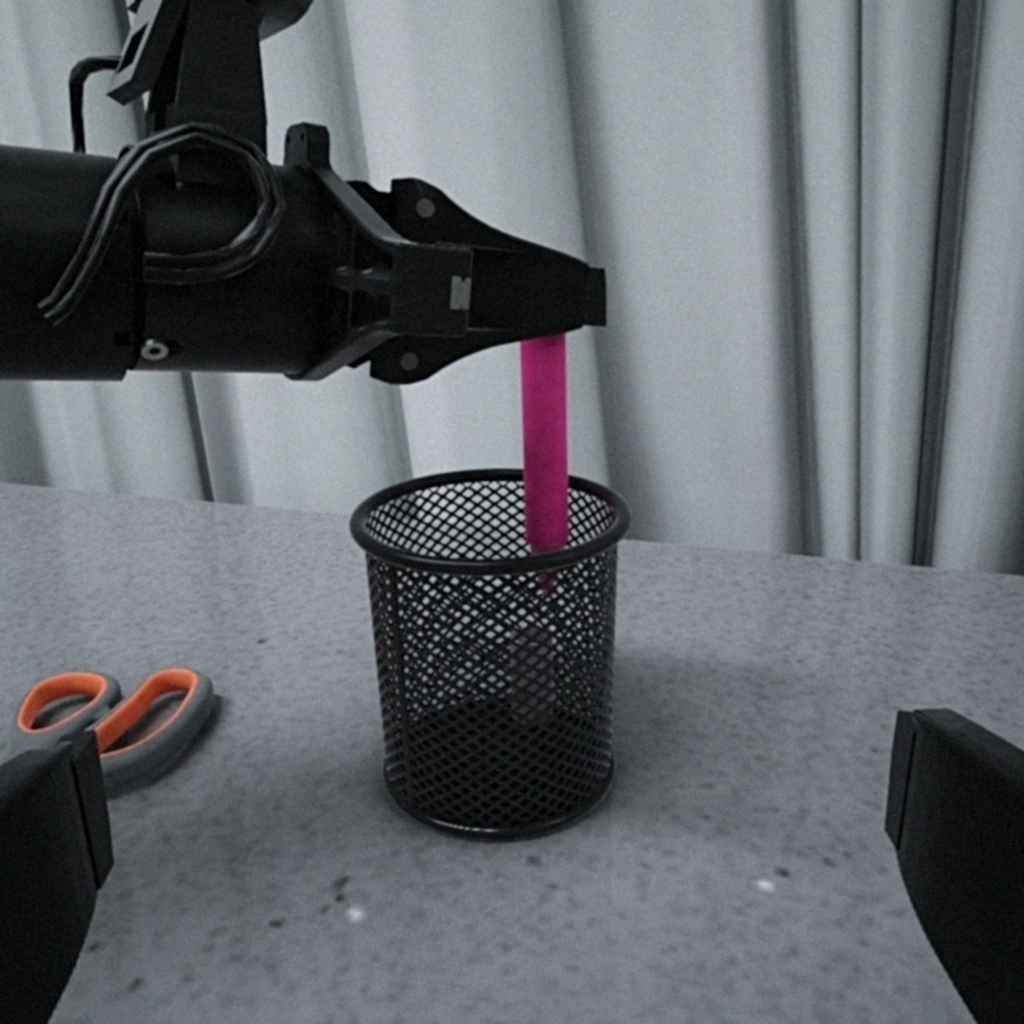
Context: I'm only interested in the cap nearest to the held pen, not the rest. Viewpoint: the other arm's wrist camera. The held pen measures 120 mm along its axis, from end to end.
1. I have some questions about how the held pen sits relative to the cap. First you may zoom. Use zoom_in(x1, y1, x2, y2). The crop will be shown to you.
zoom_in(440, 540, 640, 740)
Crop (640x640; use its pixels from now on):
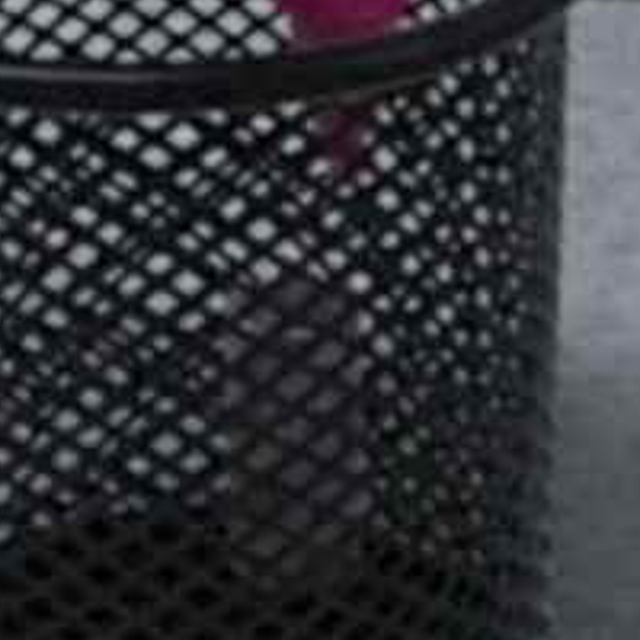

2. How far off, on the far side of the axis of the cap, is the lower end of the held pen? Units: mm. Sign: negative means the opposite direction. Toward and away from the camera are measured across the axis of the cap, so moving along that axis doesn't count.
-4.2

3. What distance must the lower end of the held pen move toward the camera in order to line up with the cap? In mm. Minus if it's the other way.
-4.2

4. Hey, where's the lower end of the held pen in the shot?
[347, 183]

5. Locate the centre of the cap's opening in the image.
[291, 304]

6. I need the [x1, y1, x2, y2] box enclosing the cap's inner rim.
[231, 277, 352, 333]

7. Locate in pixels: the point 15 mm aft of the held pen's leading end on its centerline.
[344, 62]

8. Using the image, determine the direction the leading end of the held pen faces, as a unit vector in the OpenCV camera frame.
[0.03, 0.94, 0.33]

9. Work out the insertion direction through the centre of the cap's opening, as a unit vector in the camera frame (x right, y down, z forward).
[0.02, 0.94, 0.34]

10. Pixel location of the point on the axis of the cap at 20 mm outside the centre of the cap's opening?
[289, 149]

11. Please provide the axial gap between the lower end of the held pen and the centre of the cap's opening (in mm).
17.6

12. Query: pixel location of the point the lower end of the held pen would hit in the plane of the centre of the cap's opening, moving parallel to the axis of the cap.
[349, 320]

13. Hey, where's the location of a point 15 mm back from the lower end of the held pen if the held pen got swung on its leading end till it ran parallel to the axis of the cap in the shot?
[346, 62]
